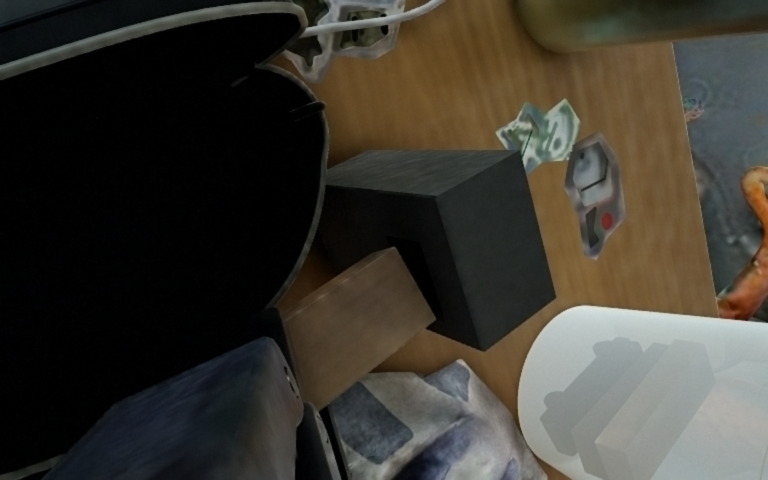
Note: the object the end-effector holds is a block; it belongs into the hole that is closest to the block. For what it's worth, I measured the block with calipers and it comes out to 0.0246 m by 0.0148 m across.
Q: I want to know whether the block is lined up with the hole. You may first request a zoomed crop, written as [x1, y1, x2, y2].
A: [200, 110, 460, 370]
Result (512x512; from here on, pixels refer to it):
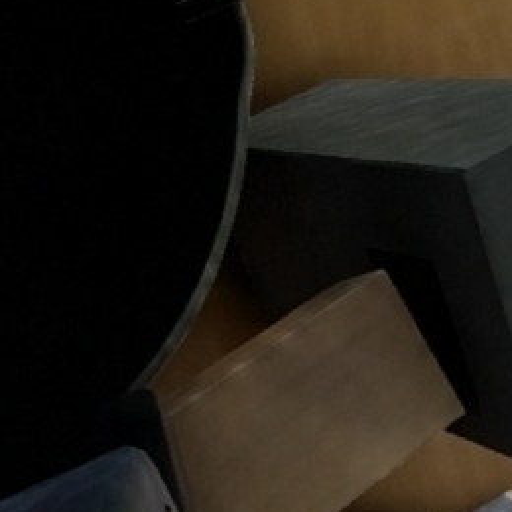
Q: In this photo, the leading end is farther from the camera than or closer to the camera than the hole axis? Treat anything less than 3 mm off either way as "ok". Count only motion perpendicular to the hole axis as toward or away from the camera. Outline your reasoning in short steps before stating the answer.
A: Leading end at (401, 344), hole at (424, 331)
Gap along the axis ≈ 6.9 mm
Pushed straight in, it lands at (436, 322)
Its miss has a component of 14.9 px closer to the camera
Scale that way ≈ 3.04 px/mm
Offset = 14.9 / 3.04 = 4.9 mm
Answer: Closer
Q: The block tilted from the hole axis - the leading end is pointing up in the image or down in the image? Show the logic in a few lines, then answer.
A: Leading end at (401, 344)
30 mm back along its center line: (244, 457)
If it were straight, that would be at (237, 447)
The difference has a component of 12.3 px down in the image
At about 7.25 px/mm, that's 12.3 / 7.25 = 1.7 mm
Its tail end leans asin(1.7 / 30) = 3° that way, so its leading end points up in the image
Answer: Up
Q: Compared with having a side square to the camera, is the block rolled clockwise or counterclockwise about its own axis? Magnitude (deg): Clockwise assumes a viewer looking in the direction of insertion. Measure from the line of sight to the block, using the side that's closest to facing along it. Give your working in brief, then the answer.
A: Across its leading end, its midline runs from (361, 273) to (441, 413)
Square to the camera, that would run from (354, 277) to (450, 411)
So it's rolled about 13° clockwise
Answer: 13° clockwise
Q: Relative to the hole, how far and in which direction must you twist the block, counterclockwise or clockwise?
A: Twist it 16° clockwise.
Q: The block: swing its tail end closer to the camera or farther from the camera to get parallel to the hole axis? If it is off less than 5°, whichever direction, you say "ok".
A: ok
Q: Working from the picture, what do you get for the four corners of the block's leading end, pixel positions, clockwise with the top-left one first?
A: (339, 280), (385, 266), (467, 412), (417, 415)
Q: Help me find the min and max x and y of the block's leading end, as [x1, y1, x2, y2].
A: [339, 266, 467, 415]
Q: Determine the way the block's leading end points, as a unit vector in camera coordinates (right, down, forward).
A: [0.74, -0.48, 0.47]
